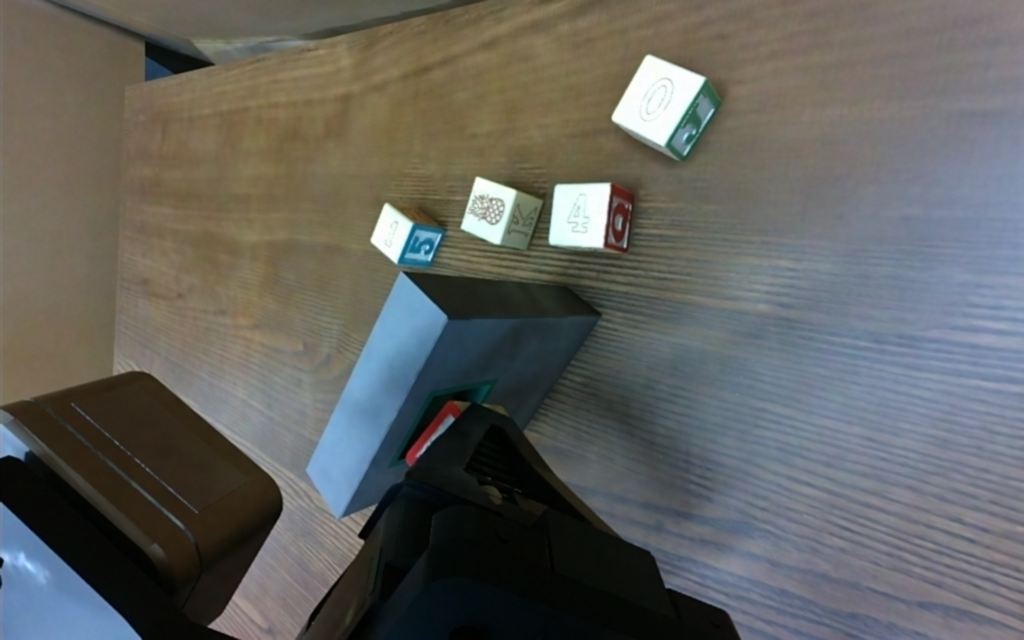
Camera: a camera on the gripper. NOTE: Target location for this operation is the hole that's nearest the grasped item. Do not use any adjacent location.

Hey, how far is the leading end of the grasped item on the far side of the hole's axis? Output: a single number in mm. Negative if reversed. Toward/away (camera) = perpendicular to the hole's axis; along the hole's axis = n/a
-16.4
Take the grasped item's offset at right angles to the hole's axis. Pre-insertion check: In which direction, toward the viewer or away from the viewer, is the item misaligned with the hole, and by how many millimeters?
Toward the viewer, 16.4 mm
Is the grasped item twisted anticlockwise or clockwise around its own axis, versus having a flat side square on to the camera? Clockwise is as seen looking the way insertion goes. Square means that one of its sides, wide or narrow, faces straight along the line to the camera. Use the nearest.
Anticlockwise
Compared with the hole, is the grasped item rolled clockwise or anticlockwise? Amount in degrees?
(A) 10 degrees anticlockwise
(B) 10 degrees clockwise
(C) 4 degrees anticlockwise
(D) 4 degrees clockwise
B
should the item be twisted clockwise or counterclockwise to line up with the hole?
counterclockwise
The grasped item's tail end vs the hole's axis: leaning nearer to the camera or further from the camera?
Nearer
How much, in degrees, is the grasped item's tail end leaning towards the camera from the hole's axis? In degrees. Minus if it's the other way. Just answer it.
6
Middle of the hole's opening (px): [445, 421]
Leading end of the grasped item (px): [454, 429]
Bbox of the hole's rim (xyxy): [396, 384, 491, 461]
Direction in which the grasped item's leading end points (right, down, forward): [-0.57, -0.61, 0.56]
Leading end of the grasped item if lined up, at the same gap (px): [463, 441]
